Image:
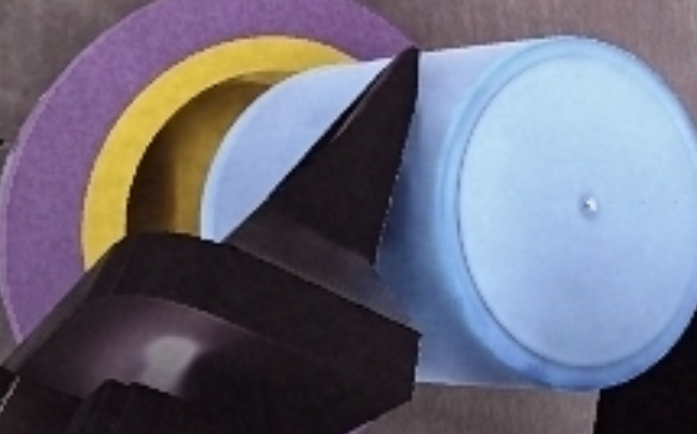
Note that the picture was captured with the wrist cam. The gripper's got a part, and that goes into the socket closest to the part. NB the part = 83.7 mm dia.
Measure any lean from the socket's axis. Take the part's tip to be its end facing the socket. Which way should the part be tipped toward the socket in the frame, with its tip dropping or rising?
rising

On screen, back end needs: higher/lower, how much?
Lower, 2°

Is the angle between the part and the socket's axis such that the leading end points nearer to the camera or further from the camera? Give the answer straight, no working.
further

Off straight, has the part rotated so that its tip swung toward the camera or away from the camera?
Away from the camera

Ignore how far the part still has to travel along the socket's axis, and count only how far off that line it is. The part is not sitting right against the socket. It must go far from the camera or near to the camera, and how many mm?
Near to the camera, by 13.2 mm.

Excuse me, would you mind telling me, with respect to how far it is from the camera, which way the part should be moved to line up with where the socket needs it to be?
Nearer the camera

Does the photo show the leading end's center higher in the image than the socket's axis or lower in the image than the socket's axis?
higher
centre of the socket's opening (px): (281, 211)
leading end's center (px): (356, 212)
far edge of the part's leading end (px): (486, 223)
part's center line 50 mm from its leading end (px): (436, 209)
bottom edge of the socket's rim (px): (259, 363)
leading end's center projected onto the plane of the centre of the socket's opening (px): (324, 209)
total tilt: 4°
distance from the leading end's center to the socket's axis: 13.3 mm
